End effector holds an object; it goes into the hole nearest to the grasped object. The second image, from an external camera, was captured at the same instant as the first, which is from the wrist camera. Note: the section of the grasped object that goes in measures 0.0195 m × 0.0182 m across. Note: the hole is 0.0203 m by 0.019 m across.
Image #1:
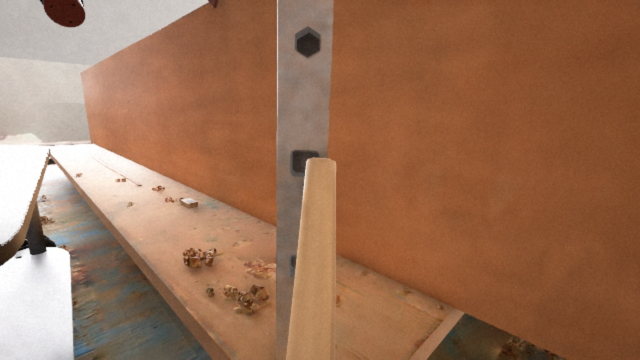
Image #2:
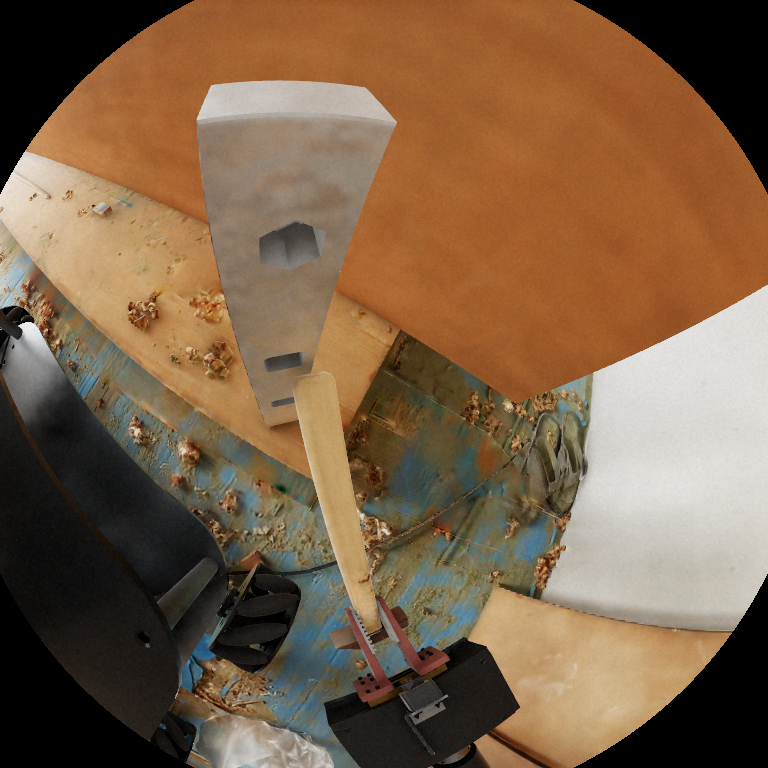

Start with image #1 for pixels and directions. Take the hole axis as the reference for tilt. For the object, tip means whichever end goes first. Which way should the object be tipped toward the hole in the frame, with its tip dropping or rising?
dropping

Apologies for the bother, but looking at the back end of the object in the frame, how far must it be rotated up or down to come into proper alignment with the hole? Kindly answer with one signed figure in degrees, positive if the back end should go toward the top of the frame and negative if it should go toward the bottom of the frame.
+28°

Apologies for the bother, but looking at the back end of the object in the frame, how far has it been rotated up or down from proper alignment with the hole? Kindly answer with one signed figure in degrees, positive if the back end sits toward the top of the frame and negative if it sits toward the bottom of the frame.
-28°

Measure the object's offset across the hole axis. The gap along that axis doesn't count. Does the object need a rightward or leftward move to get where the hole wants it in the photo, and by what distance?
Leftward, 11.5 mm

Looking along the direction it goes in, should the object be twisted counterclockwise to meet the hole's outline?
Yes.

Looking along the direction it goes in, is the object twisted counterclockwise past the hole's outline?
No.
